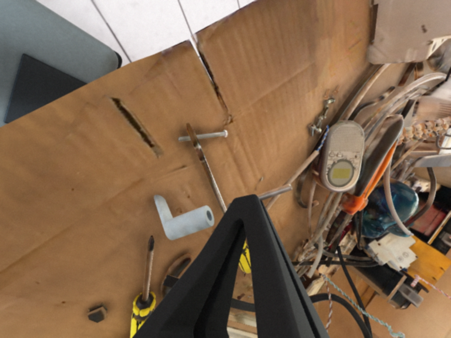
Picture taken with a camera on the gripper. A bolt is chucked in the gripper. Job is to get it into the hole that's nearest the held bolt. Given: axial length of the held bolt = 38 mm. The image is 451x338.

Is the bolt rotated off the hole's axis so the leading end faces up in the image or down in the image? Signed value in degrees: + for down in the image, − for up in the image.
0
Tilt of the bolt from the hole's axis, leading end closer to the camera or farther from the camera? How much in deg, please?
Farther, 13 degrees
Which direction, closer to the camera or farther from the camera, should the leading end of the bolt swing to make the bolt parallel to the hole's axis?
Closer
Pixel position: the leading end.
[228, 209]
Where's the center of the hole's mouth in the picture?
[209, 215]
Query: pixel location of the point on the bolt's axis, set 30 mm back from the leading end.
[276, 191]
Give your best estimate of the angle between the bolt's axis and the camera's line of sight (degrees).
61 degrees
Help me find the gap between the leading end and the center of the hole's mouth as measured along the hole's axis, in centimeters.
1.27 cm
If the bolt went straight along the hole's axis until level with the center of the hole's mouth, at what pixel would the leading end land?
[209, 216]
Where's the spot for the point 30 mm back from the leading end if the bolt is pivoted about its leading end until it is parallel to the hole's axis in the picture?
[277, 191]
